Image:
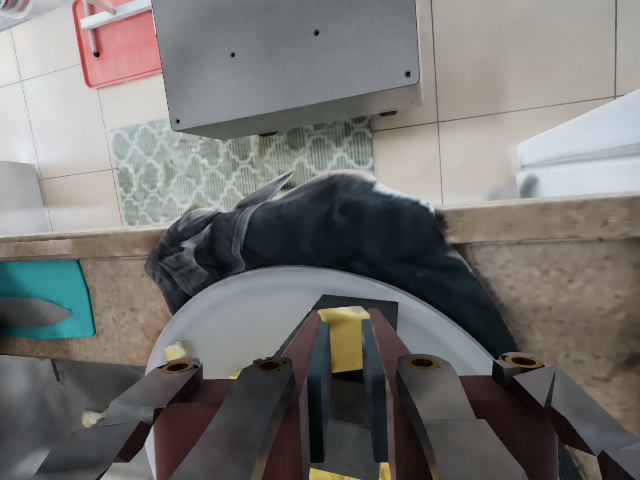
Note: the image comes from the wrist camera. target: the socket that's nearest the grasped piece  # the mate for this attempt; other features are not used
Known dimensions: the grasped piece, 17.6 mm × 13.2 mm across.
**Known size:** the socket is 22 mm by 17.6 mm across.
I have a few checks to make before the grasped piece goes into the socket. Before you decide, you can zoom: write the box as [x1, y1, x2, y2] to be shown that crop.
[230, 260, 430, 460]
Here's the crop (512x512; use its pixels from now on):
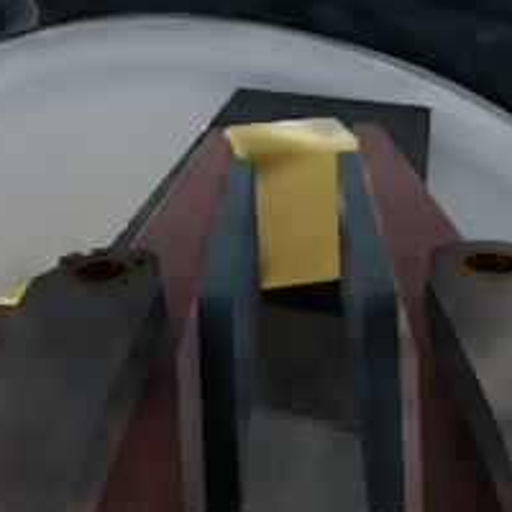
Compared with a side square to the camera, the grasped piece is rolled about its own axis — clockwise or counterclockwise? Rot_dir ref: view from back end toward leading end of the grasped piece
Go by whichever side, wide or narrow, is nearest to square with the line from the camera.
Counterclockwise
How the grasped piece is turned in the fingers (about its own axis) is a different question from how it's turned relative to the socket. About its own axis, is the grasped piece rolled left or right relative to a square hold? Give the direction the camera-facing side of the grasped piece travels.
Right
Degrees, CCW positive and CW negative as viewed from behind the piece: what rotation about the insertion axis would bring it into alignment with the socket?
-27°
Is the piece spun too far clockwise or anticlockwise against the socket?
anticlockwise
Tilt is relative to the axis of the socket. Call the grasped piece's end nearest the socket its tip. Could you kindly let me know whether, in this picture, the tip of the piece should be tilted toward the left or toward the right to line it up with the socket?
The tip should be tilted toward the left.
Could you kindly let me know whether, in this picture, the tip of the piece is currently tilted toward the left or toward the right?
The tip is tilted toward the right.
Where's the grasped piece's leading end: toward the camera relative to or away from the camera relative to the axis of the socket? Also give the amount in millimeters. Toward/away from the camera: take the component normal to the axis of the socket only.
Toward, 11 mm
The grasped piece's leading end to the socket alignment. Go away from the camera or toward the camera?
Away
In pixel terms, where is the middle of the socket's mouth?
(294, 277)
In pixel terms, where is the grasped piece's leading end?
(293, 263)
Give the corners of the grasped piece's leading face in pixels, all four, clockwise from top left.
(224, 249), (336, 236), (367, 278), (244, 294)
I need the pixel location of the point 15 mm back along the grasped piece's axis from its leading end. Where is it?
(292, 165)
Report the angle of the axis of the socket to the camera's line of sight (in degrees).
60 degrees
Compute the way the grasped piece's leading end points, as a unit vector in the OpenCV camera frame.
[0.02, 0.99, 0.14]
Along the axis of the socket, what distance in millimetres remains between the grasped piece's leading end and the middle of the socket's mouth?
8 mm
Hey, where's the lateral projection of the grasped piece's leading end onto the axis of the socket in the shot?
(295, 227)
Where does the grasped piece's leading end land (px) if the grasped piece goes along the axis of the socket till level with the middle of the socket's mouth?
(291, 316)
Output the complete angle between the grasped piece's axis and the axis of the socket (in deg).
2 degrees
